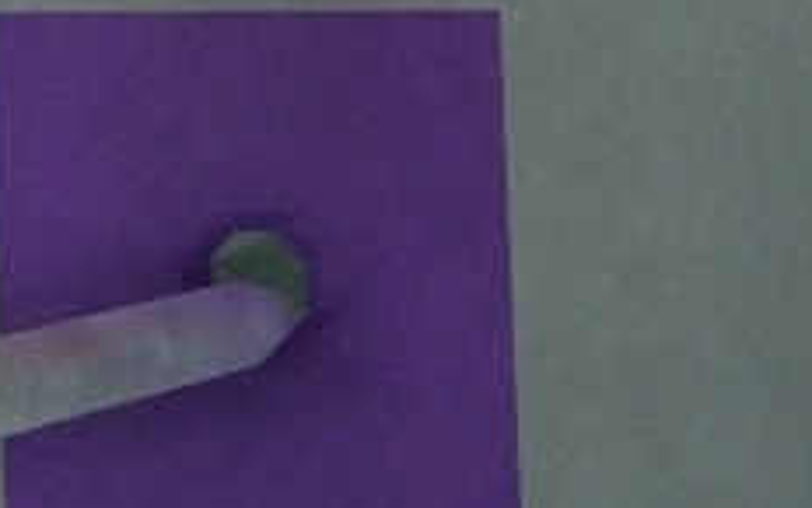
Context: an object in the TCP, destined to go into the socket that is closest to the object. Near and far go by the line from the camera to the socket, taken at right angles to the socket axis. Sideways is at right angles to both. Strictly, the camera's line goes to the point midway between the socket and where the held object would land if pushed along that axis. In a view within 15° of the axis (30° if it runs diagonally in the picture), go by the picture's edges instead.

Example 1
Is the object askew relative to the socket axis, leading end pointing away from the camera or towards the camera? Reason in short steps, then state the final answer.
Leading end at [279, 314]
20 mm back along its center line: [73, 367]
If it were straight, that would be at [134, 380]
The difference has a component of 54.5 px away from the camera
At about 16.31 px/mm, that's 54.5 / 16.31 = 3.3 mm
Its back end leans asin(3.3 / 20) = 9° that way, so its leading end points towards the camera
Answer: towards
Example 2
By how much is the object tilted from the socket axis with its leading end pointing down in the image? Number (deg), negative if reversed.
6
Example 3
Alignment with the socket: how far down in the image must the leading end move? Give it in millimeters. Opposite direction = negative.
-2.0
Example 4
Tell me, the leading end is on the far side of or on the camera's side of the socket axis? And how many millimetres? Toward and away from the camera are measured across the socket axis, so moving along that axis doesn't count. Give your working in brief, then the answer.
Leading end at [279, 314], socket at [243, 293]
Gap along the axis ≈ 1.5 mm
Pushed straight in, it lands at [289, 310]
Its miss has a component of 34.8 px towards the camera
Scale that way ≈ 15.05 px/mm
Offset = 34.8 / 15.05 = 2.3 mm
Answer: camera's side, 2.3 mm
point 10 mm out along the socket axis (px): [174, 323]
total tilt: 11 deg
